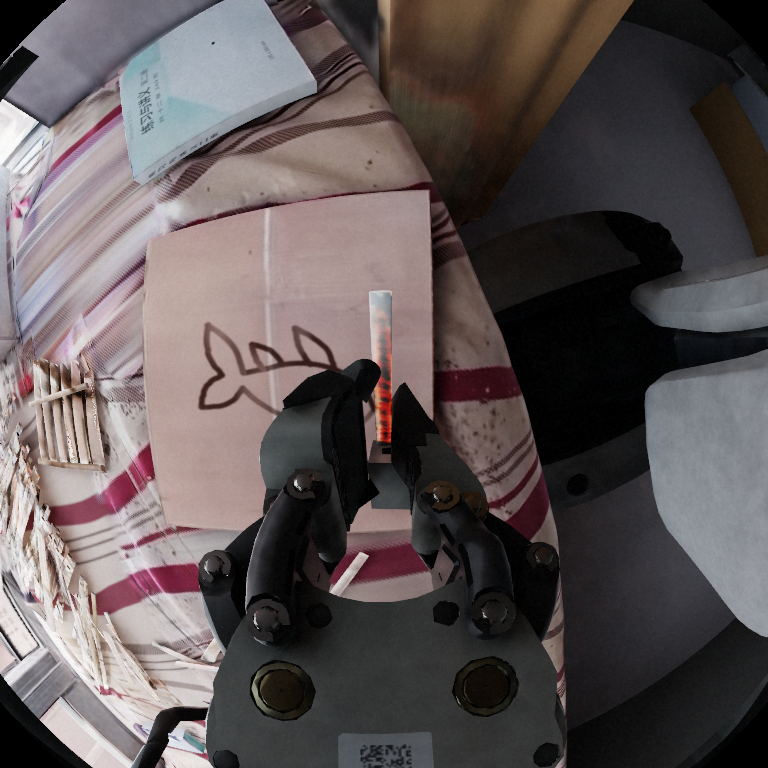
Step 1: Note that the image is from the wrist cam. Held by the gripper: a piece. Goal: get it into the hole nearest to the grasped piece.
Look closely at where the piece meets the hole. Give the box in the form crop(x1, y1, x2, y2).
crop(340, 360, 450, 470)
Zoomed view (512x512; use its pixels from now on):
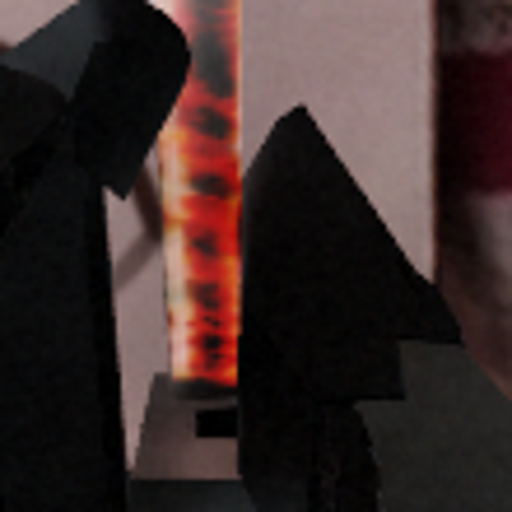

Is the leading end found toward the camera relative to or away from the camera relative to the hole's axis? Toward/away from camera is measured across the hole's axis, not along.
Away

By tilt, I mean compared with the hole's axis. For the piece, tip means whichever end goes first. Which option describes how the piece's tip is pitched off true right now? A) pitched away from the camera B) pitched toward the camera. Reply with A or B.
A
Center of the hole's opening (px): [245, 422]
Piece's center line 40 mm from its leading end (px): [196, 65]
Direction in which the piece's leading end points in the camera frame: [0.02, 0.74, 0.68]
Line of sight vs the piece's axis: 37°
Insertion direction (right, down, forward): [0.04, 0.92, 0.38]
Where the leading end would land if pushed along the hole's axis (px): [206, 409]
